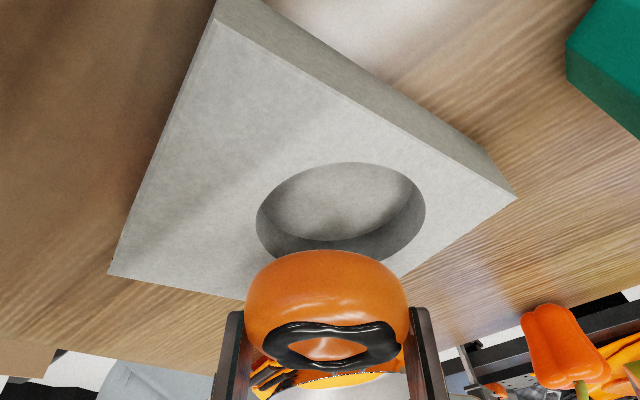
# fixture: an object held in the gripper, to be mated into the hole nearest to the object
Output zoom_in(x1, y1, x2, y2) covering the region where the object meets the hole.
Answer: zoom_in(110, 30, 480, 400)
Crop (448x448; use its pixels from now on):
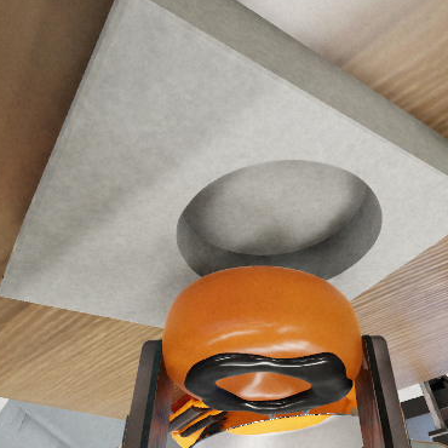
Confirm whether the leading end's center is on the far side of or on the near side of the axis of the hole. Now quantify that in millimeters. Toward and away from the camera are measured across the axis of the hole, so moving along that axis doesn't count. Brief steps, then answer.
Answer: Leading end at (261, 308), hole at (281, 237)
Gap along the axis ≈ 9.4 mm
Pushed straight in, it lands at (258, 283)
Its miss has a component of 41.7 px to the far side
Scale that way ≈ 1.77 px/mm
Offset = 41.7 / 1.77 = 23.6 mm
Answer: Far side, 23.6 mm
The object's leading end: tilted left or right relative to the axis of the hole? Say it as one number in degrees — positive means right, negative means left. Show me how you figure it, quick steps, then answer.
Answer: Leading end at (261, 308)
20 mm back along its center line: (262, 369)
If it were straight, that would be at (269, 368)
The difference has a component of 6.6 px left
At about 3.37 px/mm, that's 6.6 / 3.37 = 2.0 mm
Its back end leans asin(2.0 / 20) = 6° that way, so its leading end points right
Answer: +6
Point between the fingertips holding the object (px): (262, 340)
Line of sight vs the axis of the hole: 53°
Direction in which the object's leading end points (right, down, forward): [-0.01, -0.75, 0.66]
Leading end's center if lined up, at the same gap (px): (285, 263)
